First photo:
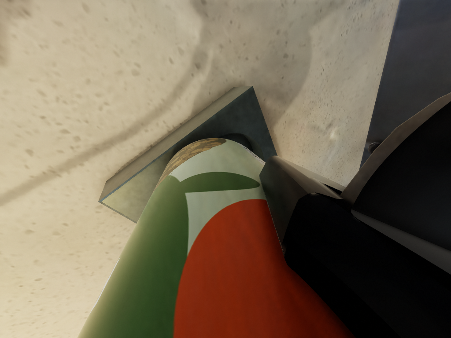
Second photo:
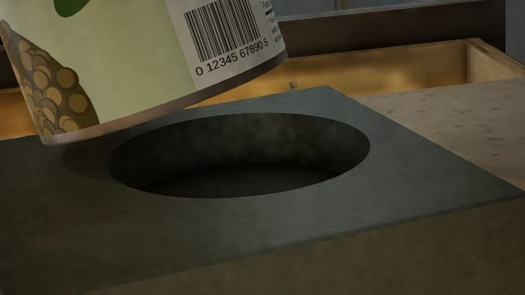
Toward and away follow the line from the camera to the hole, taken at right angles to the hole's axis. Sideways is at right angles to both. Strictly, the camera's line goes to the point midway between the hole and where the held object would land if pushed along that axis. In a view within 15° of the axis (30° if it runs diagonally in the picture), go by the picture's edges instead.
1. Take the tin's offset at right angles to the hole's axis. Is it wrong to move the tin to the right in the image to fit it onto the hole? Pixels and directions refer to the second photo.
No
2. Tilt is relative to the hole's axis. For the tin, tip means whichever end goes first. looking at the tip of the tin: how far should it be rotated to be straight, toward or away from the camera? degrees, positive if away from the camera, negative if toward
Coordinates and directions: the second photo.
+9°
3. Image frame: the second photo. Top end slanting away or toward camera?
away
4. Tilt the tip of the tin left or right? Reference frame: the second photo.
Left
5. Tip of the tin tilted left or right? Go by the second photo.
Right
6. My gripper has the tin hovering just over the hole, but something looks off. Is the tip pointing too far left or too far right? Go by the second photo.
Too far right.
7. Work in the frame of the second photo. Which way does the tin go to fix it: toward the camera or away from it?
Toward the camera, 7.3 mm.
